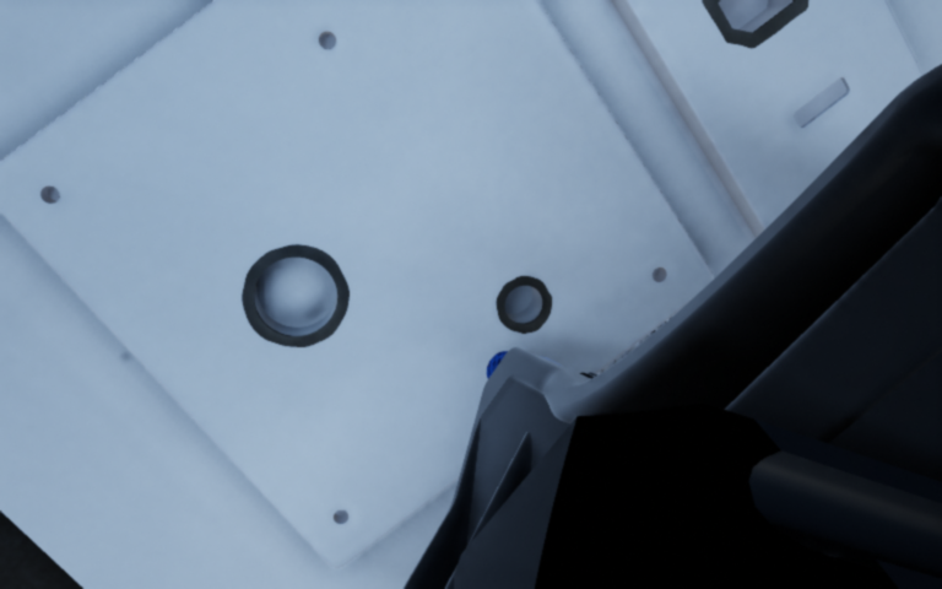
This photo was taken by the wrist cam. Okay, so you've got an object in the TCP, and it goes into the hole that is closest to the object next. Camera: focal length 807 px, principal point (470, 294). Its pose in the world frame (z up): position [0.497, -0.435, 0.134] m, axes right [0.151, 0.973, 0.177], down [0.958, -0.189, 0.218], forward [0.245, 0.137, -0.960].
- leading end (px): (505, 370)
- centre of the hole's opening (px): (524, 305)
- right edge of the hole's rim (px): (543, 304)
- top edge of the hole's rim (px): (524, 285)
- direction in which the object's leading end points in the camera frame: [-0.22, -0.09, 0.97]
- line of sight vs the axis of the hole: 19 degrees
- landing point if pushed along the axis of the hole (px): (492, 352)
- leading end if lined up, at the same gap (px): (539, 319)
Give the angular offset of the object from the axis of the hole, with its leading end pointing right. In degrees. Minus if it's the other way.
-2
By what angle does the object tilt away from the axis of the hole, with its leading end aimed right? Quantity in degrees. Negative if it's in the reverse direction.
-2
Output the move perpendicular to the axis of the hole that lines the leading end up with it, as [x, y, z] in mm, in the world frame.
[-9.2, 8.7, 0.0]
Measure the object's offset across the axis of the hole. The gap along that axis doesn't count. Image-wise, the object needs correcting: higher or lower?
Higher
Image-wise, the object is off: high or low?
Low
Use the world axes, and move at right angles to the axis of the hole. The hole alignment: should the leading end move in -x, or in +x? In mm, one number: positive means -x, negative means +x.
9.2
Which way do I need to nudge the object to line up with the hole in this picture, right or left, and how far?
Right, 7.2 mm
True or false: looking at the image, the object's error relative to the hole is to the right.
False
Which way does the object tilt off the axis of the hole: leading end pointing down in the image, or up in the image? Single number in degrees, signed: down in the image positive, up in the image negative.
7
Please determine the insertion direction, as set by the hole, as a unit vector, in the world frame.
[0.00, 0.00, -1.00]
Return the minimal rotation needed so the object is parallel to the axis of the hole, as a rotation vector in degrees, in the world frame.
[4, 7, 0]
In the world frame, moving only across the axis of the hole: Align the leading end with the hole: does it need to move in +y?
yes
